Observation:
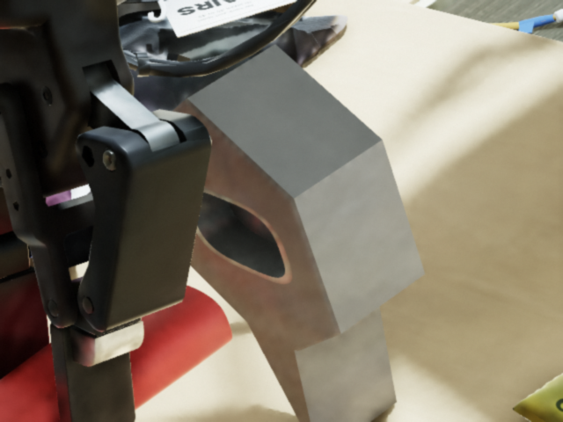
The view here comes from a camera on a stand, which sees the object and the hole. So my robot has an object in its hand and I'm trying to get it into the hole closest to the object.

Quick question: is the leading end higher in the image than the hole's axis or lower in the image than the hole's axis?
Lower
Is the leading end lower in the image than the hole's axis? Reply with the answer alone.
Yes
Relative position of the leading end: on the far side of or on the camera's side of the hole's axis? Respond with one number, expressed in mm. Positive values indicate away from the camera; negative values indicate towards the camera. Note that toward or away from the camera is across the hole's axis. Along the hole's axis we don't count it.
13.9
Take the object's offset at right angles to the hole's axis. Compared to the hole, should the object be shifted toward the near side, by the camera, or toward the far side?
Toward the near side, 13.9 mm.
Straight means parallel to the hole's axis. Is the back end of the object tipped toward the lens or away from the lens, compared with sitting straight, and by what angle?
Toward the lens, 4°
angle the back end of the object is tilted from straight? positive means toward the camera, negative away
+4°
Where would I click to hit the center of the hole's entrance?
[235, 233]
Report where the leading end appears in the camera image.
[188, 306]
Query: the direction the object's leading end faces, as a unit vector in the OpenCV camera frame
[0.71, -0.51, 0.48]
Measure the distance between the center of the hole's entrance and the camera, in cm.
58.9 cm
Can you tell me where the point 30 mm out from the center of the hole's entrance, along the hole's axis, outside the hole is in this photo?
[158, 284]
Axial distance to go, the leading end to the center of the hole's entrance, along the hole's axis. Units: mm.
20.7 mm
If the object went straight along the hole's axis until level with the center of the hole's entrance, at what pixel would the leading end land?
[240, 271]
